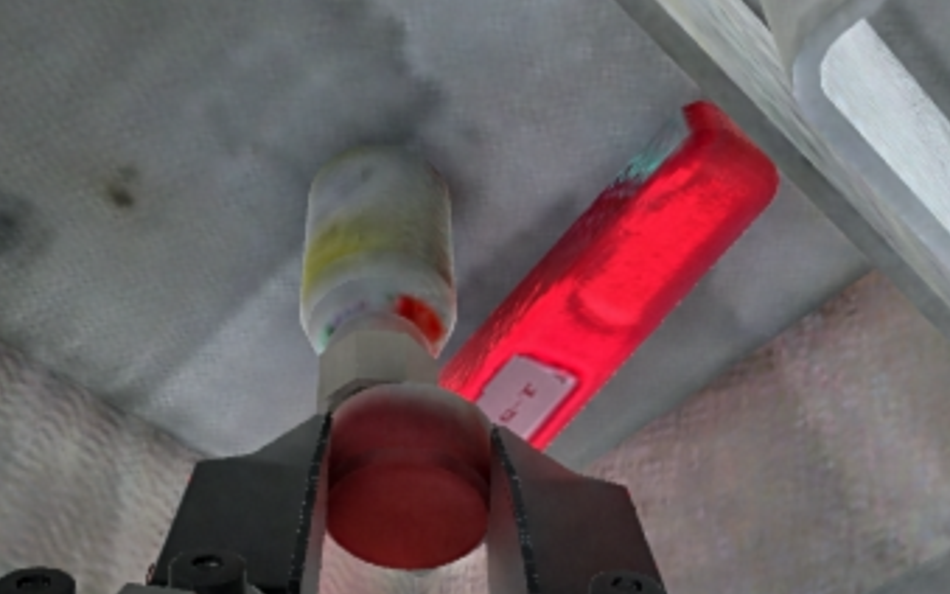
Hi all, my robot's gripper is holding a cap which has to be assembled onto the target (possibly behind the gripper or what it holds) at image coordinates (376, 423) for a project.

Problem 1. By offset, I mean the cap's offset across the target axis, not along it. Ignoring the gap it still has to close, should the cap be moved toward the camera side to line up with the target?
No
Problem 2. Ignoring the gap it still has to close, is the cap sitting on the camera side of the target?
Yes
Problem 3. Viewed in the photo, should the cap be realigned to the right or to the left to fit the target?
Left
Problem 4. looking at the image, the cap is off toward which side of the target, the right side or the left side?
the right side
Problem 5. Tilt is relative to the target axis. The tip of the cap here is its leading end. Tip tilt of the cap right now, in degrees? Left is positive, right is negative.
-4.4°
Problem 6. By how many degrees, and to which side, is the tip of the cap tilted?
4.4° to the right
